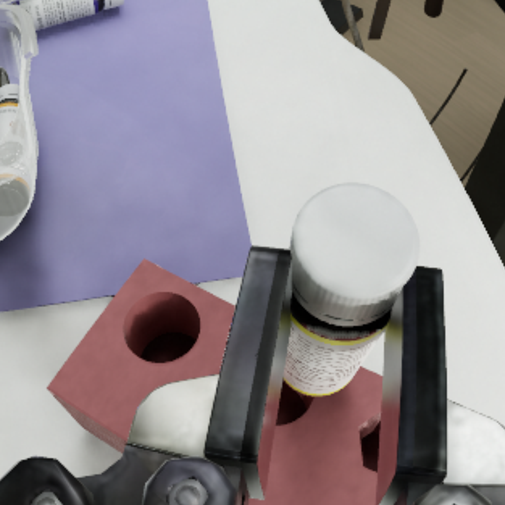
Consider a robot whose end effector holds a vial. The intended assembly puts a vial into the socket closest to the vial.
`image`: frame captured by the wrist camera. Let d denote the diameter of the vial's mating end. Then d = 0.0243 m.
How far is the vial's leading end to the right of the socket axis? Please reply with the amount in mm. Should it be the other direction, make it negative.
11
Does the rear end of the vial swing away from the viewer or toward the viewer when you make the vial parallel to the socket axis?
away
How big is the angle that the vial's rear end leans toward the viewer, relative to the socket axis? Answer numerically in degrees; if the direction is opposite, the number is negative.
10
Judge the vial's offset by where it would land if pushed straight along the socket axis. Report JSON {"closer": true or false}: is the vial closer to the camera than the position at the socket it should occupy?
{"closer": false}
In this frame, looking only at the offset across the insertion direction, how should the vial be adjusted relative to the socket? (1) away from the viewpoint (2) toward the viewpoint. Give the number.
2
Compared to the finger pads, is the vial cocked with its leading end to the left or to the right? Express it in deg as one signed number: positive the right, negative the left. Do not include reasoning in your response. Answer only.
-4
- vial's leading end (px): (316, 357)
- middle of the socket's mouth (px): (274, 385)
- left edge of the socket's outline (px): (232, 377)
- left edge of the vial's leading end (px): (276, 350)
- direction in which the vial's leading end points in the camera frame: [-0.12, 0.44, 0.89]
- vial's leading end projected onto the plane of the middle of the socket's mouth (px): (311, 373)
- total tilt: 10 degrees
